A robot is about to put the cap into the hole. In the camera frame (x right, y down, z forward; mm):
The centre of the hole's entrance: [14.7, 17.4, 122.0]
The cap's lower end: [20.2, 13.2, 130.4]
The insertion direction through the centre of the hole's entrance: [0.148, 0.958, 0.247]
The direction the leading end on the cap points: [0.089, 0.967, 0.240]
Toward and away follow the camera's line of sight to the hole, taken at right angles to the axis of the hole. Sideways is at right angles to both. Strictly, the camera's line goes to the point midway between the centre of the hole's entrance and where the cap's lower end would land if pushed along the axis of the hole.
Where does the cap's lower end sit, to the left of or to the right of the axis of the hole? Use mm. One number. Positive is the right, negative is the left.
5
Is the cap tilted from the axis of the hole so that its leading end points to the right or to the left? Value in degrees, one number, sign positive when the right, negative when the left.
-3
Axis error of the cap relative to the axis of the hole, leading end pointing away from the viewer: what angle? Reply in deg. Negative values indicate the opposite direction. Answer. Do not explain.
-1
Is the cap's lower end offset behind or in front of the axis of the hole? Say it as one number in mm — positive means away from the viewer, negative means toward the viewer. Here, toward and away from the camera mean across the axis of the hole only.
10
